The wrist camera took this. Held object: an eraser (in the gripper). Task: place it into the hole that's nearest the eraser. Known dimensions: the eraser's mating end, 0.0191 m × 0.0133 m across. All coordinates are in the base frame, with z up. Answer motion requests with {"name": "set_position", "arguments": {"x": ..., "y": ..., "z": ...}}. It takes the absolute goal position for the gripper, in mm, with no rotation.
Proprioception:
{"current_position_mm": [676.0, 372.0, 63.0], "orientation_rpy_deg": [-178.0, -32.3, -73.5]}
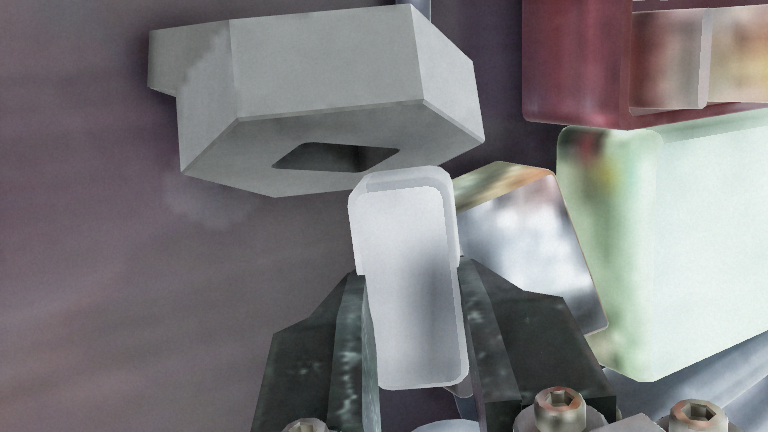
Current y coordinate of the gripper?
372.0 mm

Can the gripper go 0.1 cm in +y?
{"name": "set_position", "arguments": {"x": 676.0, "y": 373.0, "z": 63.0}}

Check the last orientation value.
[-178.0, -32.3, -73.5]
